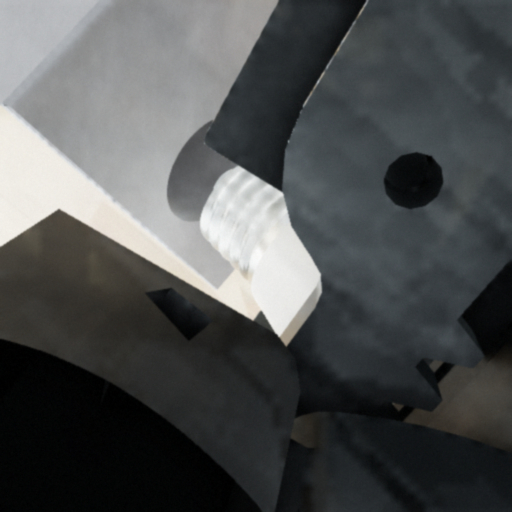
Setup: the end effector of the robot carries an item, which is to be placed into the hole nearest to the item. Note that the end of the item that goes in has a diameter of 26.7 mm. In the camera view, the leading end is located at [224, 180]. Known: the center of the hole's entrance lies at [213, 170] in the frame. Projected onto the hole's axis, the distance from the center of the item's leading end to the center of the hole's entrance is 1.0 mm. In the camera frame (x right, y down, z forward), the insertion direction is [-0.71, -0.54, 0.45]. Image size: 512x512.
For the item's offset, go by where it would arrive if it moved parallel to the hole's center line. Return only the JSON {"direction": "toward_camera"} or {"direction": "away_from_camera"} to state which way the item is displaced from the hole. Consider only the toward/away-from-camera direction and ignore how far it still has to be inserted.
{"direction": "away_from_camera"}
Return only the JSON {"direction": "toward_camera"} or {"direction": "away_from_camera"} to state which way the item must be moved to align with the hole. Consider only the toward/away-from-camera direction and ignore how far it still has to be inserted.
{"direction": "toward_camera"}
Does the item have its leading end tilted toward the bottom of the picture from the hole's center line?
no
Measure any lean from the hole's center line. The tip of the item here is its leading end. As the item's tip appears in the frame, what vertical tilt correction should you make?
Tip tilted down
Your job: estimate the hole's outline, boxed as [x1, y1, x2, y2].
[167, 114, 255, 221]
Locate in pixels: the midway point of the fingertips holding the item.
[331, 260]
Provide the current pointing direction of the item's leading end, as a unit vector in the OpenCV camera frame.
[-0.65, -0.63, 0.43]
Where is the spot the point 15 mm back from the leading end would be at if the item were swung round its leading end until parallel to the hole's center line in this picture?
[268, 211]
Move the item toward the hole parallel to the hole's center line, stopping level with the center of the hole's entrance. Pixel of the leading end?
[221, 179]
